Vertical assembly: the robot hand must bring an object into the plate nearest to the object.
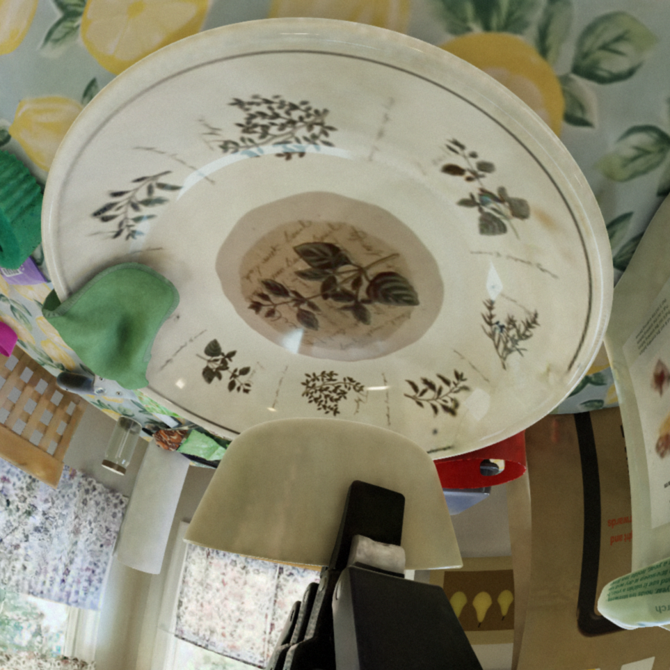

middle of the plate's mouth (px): (294, 368)
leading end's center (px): (332, 452)
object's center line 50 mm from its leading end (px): (323, 537)
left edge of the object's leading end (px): (245, 439)
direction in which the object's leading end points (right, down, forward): [0.08, -0.81, 0.58]
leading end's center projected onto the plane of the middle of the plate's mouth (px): (340, 400)
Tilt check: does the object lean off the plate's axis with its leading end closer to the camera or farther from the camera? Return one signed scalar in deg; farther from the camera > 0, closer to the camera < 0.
1.3
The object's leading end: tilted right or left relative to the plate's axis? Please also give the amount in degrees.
left, 3.0 deg
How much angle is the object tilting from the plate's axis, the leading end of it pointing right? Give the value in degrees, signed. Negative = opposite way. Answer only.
-3.0
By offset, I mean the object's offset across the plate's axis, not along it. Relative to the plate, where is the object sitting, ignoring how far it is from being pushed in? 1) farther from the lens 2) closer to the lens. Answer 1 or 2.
1
